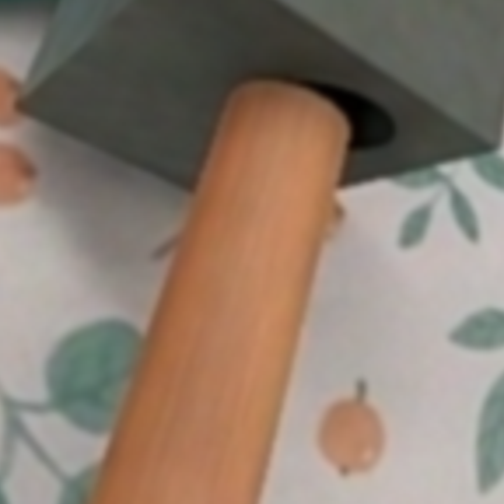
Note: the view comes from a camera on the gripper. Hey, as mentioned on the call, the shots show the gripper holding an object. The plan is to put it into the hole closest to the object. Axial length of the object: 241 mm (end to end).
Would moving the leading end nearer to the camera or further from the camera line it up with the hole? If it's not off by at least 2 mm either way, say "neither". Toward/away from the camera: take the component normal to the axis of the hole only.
neither

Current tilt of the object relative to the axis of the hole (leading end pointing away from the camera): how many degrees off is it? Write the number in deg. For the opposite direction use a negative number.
2

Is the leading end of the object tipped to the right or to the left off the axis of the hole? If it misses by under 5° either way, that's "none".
none
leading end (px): [290, 114]
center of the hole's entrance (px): [331, 118]
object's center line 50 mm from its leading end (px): [221, 346]
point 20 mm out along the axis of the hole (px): [308, 204]
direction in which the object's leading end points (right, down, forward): [0.23, -0.89, 0.39]
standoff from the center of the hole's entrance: 1.9 mm
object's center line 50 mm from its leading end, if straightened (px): [223, 348]
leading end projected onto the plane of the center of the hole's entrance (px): [292, 106]
